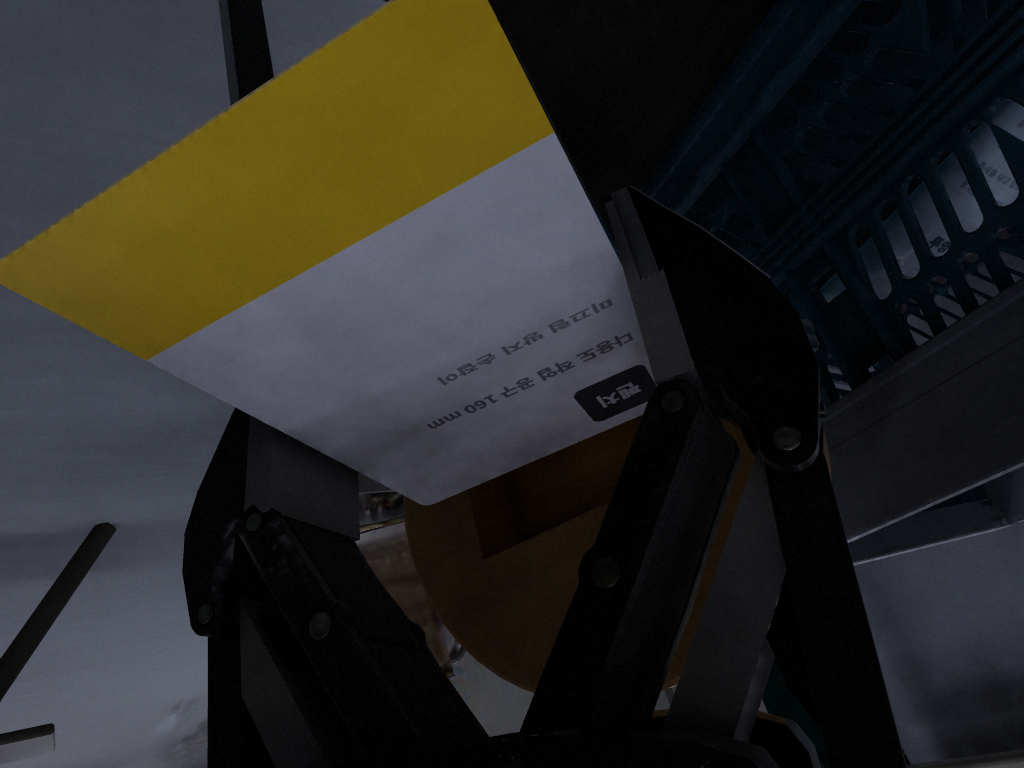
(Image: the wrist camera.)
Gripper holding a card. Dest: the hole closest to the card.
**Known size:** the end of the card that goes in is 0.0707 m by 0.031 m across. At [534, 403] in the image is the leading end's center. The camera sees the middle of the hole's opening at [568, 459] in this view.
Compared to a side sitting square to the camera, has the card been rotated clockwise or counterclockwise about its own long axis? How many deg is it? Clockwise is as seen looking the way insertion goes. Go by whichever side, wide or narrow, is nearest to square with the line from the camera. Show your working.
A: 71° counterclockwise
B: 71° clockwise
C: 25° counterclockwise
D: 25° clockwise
Across its leading end, its midline runs from [418, 454] to [663, 345]
Square to the camera, that would run from [436, 499] to [632, 306]
So it's rolled about 25° clockwise
=> D

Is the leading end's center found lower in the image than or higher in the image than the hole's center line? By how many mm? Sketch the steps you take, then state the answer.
Leading end at [534, 403], hole at [568, 459]
Gap along the axis ≈ 22.9 mm
Pushed straight in, it lands at [576, 421]
Its miss has a component of 37.6 px up in the image
Scale that way ≈ 3.57 px/mm
Offset = 37.6 / 3.57 = 10.5 mm
=> 10.5 mm higher

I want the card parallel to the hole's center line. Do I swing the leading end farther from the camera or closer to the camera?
Closer

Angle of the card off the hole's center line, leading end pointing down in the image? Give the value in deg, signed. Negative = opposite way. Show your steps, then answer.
Leading end at [534, 403]
50 mm back along its center line: [431, 298]
If it were straight, that would be at [400, 343]
The difference has a component of 52.6 px up in the image
At about 5.16 px/mm, that's 52.6 / 5.16 = 10.2 mm
Its back end leans asin(10.2 / 50) = 12° that way, so its leading end points down in the image
=> 12

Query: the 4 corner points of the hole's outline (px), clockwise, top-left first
[457, 460], [659, 350], [707, 456], [483, 560]

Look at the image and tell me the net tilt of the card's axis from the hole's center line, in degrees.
12
